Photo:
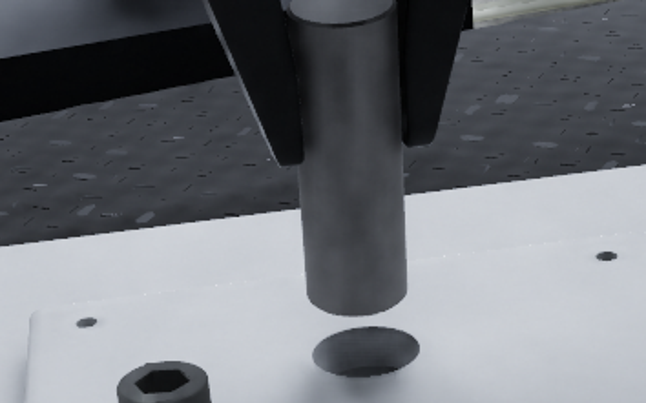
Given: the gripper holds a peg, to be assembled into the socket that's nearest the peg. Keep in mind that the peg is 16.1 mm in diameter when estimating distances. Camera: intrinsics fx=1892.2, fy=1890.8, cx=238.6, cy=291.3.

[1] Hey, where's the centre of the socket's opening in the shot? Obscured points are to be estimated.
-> (365, 350)
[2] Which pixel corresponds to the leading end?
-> (357, 292)
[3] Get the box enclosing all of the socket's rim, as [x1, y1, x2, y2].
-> [312, 326, 418, 376]
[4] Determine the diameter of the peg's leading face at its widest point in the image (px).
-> 101
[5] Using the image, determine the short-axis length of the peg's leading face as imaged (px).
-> 51
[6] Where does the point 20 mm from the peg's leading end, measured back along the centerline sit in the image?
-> (351, 180)
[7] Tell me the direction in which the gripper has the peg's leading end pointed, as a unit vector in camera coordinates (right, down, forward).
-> [0.08, 0.86, 0.51]
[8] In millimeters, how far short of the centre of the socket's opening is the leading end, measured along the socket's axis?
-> 10.4 mm
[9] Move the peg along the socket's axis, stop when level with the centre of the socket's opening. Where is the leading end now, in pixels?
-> (362, 349)
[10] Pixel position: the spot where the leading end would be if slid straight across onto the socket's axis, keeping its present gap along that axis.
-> (360, 293)
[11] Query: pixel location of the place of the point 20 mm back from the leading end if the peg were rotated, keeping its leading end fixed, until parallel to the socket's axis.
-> (346, 176)
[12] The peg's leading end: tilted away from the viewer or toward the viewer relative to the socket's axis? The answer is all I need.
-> away
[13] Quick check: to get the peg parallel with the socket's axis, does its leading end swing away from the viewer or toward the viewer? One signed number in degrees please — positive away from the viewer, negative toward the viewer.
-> -5
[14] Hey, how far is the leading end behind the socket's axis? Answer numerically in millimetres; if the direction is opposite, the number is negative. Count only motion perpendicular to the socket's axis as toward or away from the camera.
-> 0.3
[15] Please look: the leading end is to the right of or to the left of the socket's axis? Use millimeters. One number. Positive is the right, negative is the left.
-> -0.5
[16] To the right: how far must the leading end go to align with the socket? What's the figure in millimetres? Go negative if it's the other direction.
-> 0.5
